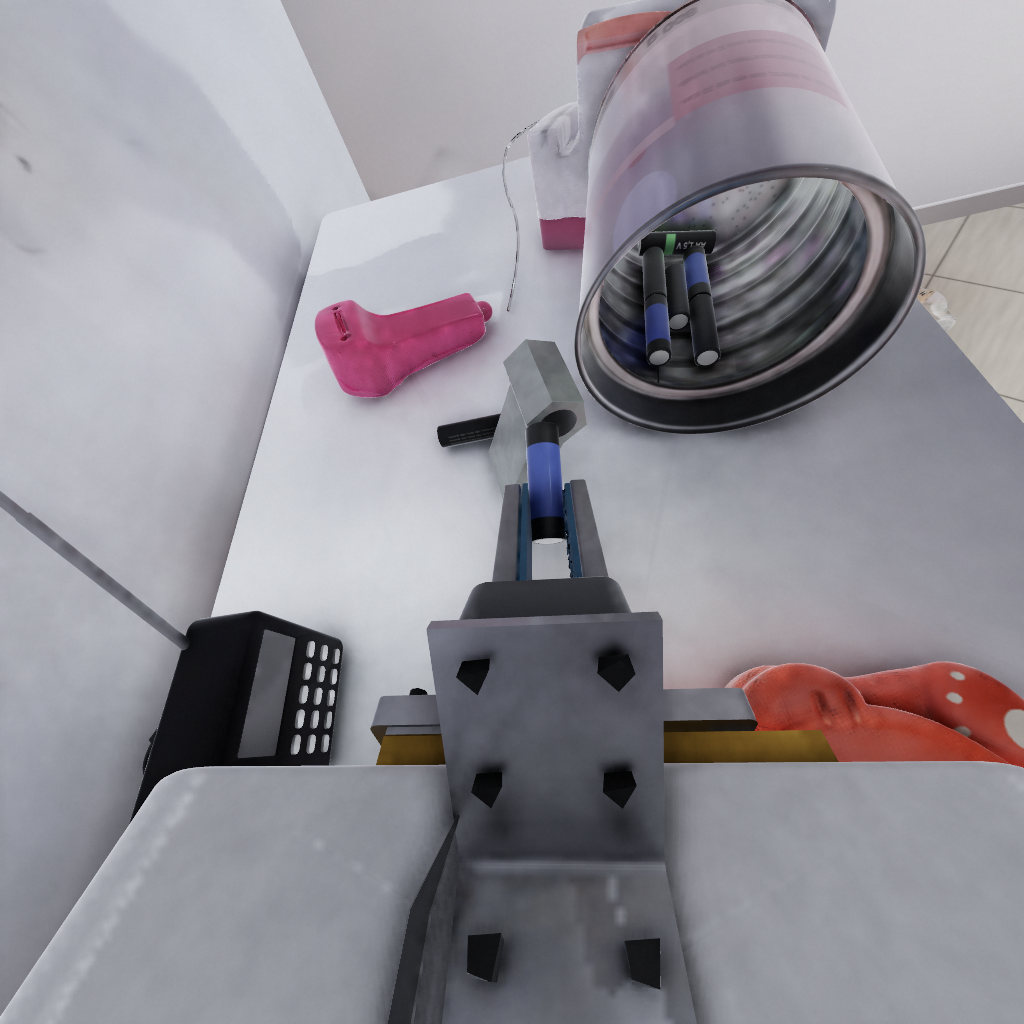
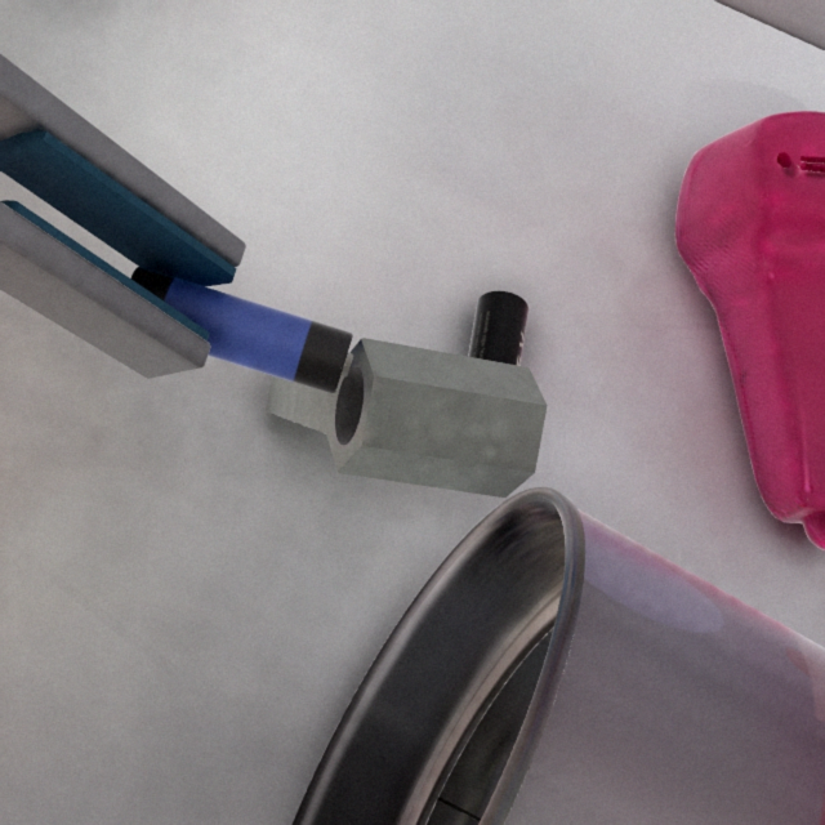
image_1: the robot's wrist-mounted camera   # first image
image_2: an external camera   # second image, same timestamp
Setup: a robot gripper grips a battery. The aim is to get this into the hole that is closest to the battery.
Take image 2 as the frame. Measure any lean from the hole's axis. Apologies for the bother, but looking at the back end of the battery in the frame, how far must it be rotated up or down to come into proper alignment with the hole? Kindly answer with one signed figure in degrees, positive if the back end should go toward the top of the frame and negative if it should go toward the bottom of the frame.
-7.6°

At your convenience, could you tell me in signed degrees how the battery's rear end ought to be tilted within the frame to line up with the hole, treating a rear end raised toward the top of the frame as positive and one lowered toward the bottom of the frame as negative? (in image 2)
-7.6°

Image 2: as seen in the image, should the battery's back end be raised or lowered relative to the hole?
it should be lowered.

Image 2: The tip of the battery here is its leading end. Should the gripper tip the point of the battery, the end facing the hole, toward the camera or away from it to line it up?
Away from it

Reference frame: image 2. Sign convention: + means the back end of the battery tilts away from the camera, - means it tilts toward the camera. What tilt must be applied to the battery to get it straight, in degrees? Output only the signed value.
-18.5

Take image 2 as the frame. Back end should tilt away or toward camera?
toward

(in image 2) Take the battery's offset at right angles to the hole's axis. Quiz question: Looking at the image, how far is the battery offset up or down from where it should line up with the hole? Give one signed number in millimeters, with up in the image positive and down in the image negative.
+8.5 mm

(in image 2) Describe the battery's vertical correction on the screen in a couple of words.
Move it down

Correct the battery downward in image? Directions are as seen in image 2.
Yes
